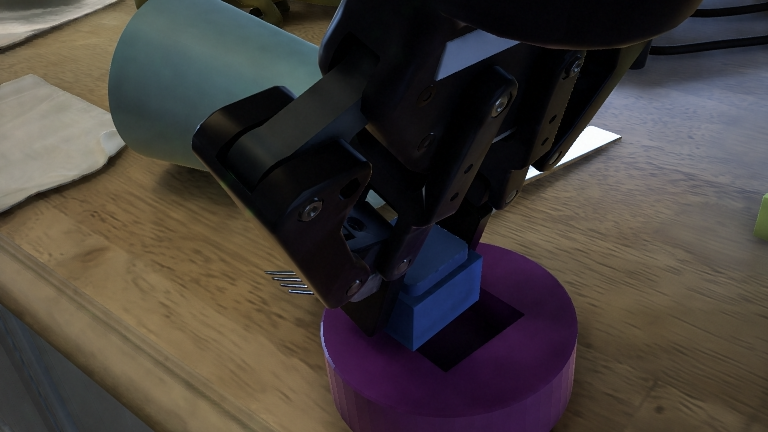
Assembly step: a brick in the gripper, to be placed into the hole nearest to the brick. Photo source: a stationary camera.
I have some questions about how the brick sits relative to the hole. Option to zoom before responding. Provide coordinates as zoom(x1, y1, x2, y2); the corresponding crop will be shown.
zoom(280, 92, 620, 432)
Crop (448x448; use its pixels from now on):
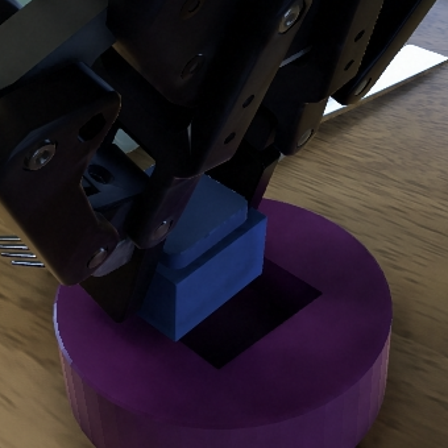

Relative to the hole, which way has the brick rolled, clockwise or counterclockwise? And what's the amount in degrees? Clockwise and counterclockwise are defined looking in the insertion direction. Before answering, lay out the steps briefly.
Across its lower end, its midline runs from [127, 243] to [221, 306]
Matched to the hole, that would run from [130, 240] to [217, 309]
So it's rolled about 5° counterclockwise
Final answer: 5 degrees counterclockwise

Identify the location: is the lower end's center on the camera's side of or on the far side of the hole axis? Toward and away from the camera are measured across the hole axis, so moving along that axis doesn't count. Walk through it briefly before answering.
Lower end at [172, 273], hole at [219, 293]
Gap along the axis ≈ 4.4 mm
Pushed straight in, it lands at [173, 286]
Its miss has a component of 9.9 px away from the camera
Scale that way ≈ 2.7 px/mm
Offset = 9.9 / 2.7 = 3.7 mm
Final answer: far side

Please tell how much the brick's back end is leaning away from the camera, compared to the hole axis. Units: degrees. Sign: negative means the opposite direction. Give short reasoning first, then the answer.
Lower end at [172, 273]
10 mm back along its center line: [172, 245]
If it were straight, that would be at [169, 243]
The difference has a component of 1.8 px towards the camera
At about 2.61 px/mm, that's 1.8 / 2.61 = 0.7 mm
Its back end leans asin(0.7 / 10) = 4° that way, so its lower end points away from the camera
Final answer: -4

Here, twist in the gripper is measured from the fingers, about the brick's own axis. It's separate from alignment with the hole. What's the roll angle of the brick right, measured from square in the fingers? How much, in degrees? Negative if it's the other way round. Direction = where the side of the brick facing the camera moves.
2

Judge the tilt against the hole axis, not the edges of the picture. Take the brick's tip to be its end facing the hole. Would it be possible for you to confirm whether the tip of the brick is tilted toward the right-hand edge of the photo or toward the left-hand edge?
It is tilted toward the left-hand edge.

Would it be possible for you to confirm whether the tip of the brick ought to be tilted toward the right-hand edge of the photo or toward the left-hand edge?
It ought to be tilted toward the right-hand edge.

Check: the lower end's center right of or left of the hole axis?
left

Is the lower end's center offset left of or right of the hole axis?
left
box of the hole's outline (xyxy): [118, 229, 323, 370]
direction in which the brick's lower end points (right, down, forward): [0.02, 0.78, 0.63]
